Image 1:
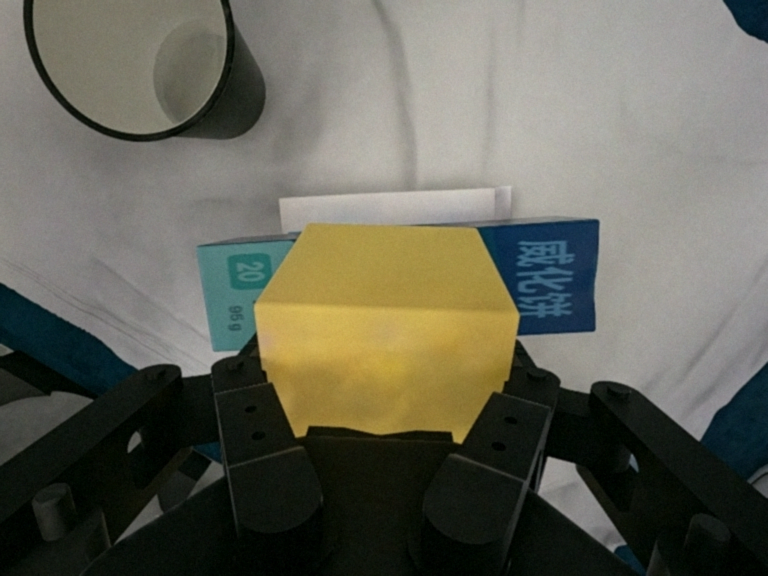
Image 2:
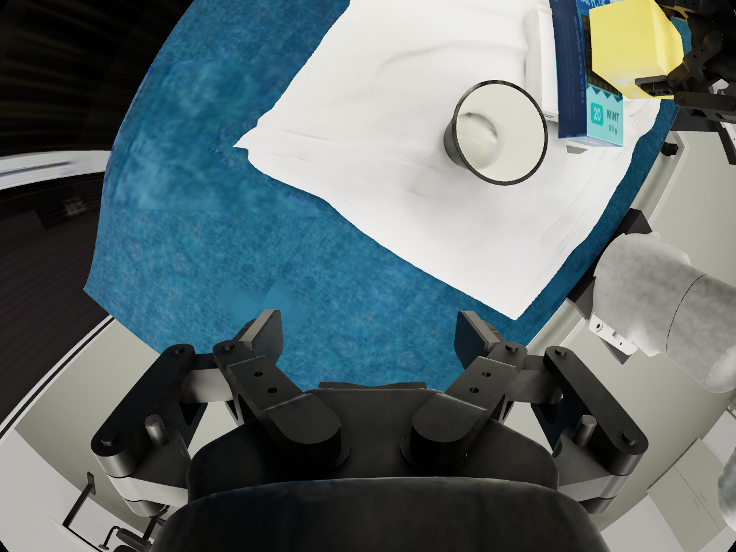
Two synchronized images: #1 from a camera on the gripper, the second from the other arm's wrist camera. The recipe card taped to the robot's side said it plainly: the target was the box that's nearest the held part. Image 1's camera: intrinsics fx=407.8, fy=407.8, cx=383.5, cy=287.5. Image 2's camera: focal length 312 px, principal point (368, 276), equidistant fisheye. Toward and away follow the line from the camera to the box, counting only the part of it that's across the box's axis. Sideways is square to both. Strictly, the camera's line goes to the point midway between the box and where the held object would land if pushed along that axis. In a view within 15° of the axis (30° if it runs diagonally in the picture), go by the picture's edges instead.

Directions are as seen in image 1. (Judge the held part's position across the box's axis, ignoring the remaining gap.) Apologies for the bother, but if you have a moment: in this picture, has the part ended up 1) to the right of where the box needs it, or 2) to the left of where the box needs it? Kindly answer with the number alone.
2
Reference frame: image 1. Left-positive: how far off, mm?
3.0 mm
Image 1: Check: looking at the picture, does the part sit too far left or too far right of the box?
Too far left
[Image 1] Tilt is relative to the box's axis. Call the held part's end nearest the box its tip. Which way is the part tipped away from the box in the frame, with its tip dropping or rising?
rising
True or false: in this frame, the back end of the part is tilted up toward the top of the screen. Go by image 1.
False
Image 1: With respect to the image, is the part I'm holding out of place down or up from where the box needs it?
down
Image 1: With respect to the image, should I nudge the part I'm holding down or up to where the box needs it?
up
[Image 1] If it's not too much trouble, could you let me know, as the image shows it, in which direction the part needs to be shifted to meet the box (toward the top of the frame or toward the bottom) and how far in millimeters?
Toward the top of the frame, 2.4 mm
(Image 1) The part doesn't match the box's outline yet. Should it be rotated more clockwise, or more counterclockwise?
It should be rotated more counterclockwise.
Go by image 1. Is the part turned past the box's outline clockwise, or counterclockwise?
clockwise
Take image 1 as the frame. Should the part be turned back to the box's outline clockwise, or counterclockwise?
counterclockwise
